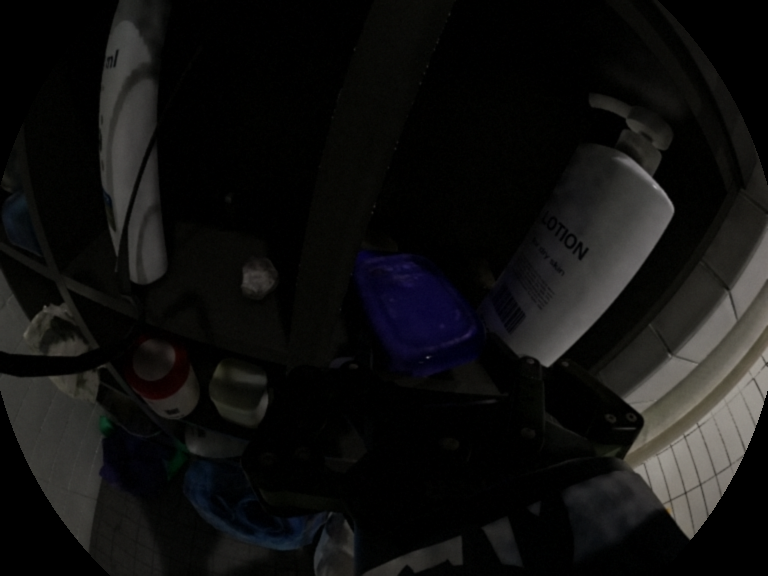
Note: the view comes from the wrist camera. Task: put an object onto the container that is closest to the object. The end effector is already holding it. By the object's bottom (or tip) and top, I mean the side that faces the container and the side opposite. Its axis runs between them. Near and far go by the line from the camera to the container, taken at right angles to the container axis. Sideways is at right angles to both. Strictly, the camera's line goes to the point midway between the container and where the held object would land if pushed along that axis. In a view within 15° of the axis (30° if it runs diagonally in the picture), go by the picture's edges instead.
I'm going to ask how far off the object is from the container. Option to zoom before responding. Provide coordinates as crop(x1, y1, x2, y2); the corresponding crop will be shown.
crop(230, 220, 560, 550)
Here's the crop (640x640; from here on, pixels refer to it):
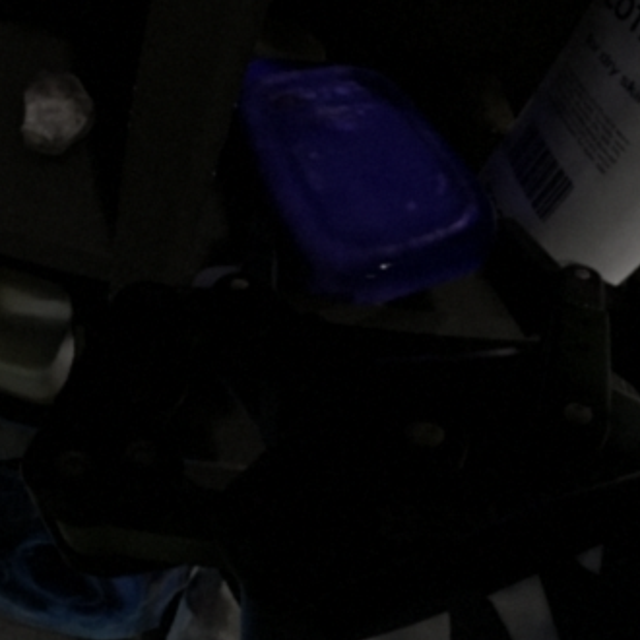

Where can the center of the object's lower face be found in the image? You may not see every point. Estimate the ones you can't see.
(350, 167)

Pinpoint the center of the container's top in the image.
(342, 139)

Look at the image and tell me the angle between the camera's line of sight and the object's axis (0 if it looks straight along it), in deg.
49

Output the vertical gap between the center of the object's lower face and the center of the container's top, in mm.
15

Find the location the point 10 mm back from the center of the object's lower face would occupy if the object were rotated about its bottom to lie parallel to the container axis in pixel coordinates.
(362, 147)

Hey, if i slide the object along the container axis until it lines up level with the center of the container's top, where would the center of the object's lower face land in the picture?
(335, 194)

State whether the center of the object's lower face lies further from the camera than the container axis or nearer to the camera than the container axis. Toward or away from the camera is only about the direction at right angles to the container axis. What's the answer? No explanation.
nearer

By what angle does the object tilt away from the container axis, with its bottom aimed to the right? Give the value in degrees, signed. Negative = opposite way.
16

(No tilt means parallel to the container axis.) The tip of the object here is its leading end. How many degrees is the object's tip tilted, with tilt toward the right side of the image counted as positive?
16°
